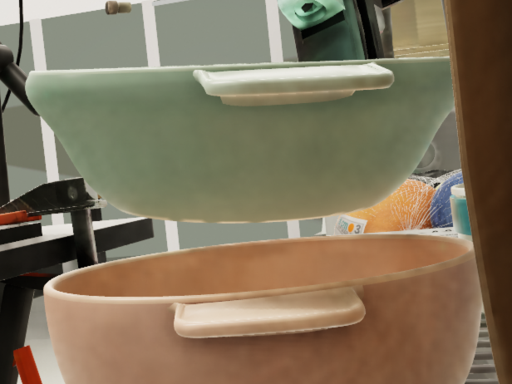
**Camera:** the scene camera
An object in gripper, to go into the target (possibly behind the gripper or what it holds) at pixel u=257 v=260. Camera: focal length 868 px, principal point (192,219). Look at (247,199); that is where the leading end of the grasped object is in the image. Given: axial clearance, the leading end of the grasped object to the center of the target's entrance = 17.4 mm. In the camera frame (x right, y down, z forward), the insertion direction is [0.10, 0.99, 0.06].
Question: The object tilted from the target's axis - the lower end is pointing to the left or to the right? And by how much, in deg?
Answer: left, 4°
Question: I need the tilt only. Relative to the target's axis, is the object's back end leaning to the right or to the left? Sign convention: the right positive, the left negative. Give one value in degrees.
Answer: 4
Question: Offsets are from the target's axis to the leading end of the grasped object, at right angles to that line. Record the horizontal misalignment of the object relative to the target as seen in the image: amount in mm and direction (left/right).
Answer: 1.3 mm left
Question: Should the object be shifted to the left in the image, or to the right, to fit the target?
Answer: It should be shifted to the right.
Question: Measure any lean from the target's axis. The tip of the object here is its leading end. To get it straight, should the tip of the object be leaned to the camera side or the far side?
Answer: Lean it 6° to the camera side.
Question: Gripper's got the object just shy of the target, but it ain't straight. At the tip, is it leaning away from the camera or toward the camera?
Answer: Away
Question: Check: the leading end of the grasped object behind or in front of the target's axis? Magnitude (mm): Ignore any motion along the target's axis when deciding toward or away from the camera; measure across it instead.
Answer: Hard to tell from this view: probably between 1.0 mm in front and 10.0 mm behind. A closer look or another angle would help.
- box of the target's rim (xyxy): [53, 234, 471, 298]
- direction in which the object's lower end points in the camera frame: [0.03, 0.98, 0.18]
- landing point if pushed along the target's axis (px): (253,259)
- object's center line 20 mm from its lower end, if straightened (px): (240,129)
